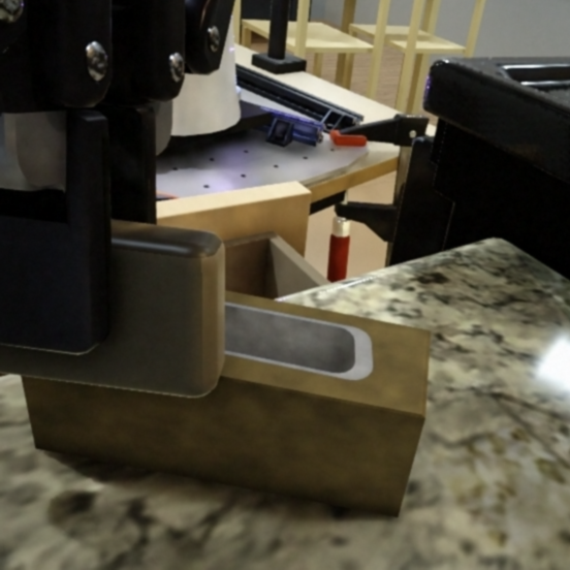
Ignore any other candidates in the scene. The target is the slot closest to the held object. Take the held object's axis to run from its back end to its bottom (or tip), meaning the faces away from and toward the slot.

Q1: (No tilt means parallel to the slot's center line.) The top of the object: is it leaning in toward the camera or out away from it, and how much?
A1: Out away from the camera, 15 degrees
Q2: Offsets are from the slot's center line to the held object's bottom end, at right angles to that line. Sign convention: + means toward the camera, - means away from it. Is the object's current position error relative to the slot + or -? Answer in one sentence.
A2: The error is +.
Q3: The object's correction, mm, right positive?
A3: 29.3 mm
